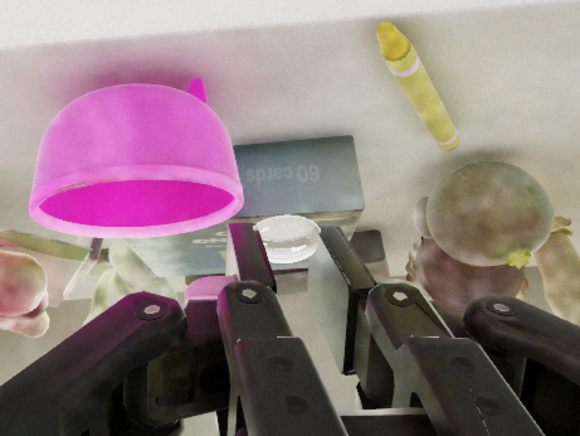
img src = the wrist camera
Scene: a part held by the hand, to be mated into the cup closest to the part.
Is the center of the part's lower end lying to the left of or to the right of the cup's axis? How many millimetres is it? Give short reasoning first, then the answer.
Leading end at [283, 228], cup at [138, 211]
Gap along the axis ≈ 8.3 mm
Pushed straight in, it lands at [280, 198]
Its miss has a component of 142.1 px to the right
Scale that way ≈ 3.64 px/mm
Offset = 142.1 / 3.64 = 39.0 mm
Answer: Right, 39.0 mm
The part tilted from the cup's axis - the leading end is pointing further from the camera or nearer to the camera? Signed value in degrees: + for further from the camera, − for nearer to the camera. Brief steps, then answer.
If it were straight, the part would be seen about 76° from end-on
It's seen about 63° from end-on
Its back end leans 76 - 63 = 13° nearer to the camera, so its leading end points further from the camera
Answer: +13
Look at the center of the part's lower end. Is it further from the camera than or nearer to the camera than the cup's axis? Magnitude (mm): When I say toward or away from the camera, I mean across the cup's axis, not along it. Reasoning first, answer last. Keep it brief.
Leading end at [283, 228], cup at [138, 211]
Gap along the axis ≈ 8.3 mm
Pushed straight in, it lands at [280, 198]
Its miss has a component of 3.7 px nearer to the camera
Scale that way ≈ 1.03 px/mm
Offset = 3.7 / 1.03 = 3.6 mm
Answer: Nearer, 3.6 mm
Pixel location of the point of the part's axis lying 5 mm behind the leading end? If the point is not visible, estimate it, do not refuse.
[285, 245]
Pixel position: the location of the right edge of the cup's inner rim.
[237, 205]
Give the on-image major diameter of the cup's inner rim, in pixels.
198 px
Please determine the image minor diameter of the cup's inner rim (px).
56 px
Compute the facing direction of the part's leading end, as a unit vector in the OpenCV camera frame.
[-0.02, -0.81, 0.59]
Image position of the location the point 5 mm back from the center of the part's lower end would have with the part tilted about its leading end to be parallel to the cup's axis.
[285, 247]
